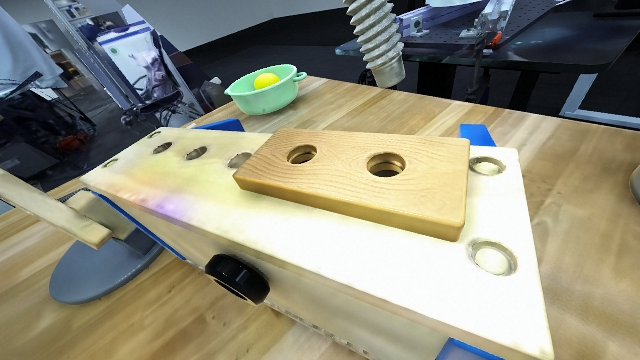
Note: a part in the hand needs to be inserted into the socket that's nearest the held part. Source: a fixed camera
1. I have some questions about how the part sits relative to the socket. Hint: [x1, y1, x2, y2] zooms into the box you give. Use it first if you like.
[260, 0, 550, 290]
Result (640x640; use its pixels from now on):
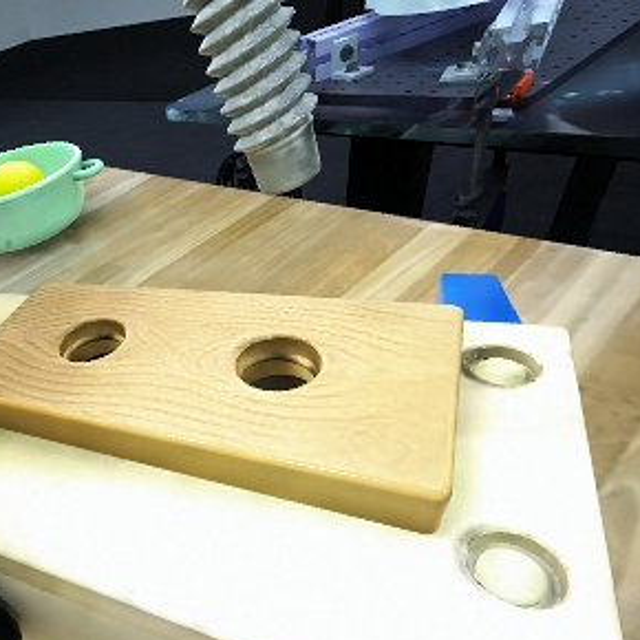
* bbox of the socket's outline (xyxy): [235, 336, 321, 390]
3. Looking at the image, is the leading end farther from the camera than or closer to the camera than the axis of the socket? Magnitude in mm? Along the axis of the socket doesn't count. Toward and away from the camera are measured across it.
8.9 mm farther
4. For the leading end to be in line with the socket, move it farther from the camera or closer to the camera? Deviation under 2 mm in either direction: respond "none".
closer
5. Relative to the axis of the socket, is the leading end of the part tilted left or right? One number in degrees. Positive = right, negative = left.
15
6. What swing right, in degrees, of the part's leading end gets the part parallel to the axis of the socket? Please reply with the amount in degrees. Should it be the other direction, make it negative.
-15
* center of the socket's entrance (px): (277, 361)
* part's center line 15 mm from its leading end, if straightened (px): (289, 55)
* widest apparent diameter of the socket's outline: 87 px
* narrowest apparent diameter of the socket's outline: 53 px
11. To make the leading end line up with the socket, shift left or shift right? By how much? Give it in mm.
2.6 mm left
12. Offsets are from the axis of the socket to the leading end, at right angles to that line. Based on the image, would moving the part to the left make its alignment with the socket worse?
No
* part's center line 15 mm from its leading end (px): (255, 67)
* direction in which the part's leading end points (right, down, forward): [0.46, 0.72, 0.52]
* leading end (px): (291, 181)
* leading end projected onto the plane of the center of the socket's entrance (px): (292, 328)
